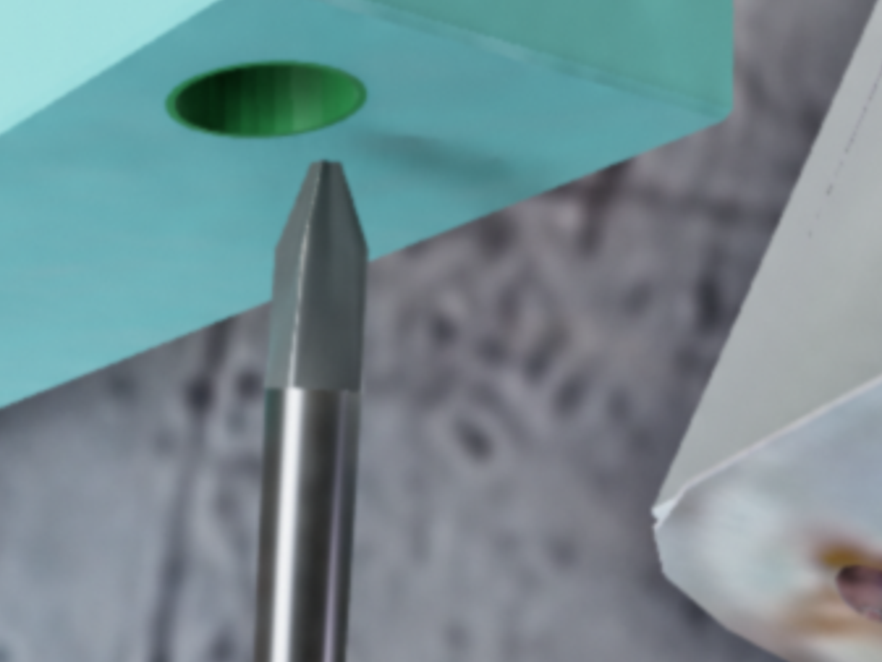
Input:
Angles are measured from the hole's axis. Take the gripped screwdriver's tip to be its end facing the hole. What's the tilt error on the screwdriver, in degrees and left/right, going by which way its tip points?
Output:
5° right

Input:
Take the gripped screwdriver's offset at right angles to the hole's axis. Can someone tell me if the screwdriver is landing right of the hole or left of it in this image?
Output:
It's landing right of it.

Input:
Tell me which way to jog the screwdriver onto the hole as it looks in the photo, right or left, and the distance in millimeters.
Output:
Left, 3.3 millimeters

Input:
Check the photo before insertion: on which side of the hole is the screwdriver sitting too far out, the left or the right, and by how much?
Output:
The right, 3.3 mm

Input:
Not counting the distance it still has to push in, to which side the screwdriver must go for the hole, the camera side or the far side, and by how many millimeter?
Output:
To the camera side, 3.1 mm.

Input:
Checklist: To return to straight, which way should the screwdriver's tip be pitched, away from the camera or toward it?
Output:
The tip should be pitched 11° away from the camera.

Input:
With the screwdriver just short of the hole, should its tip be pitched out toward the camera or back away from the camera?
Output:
Back away from the camera
